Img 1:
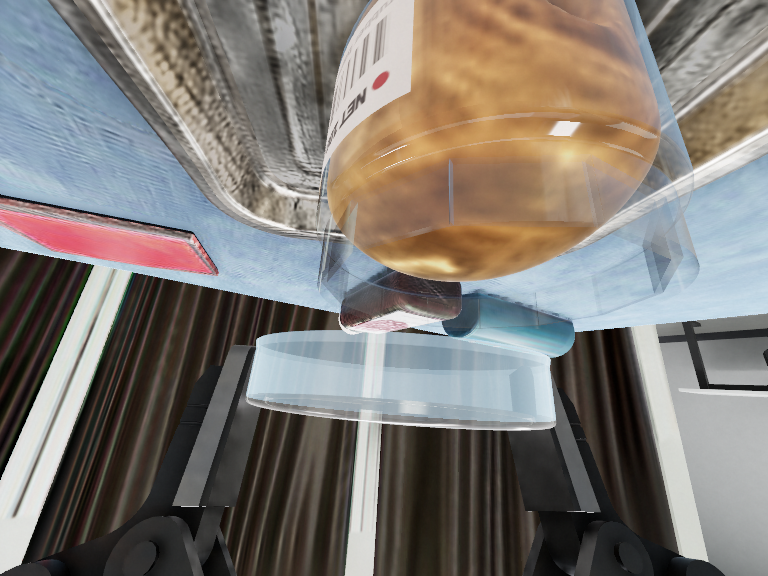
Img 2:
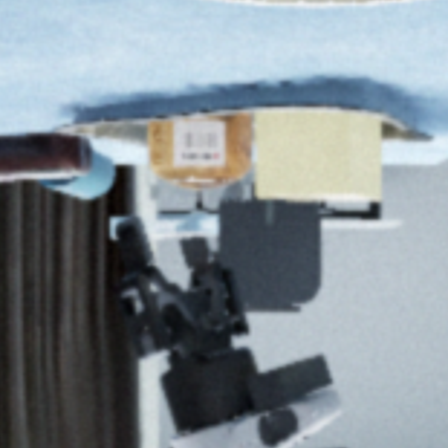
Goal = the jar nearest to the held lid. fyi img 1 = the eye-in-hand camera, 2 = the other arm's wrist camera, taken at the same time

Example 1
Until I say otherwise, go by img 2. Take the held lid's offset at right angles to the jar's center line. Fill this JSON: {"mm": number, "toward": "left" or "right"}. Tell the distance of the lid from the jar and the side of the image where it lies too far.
{"mm": 27.8, "toward": "left"}

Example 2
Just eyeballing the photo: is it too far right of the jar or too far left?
It's too far left.

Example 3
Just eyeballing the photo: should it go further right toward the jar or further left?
It should go further right.
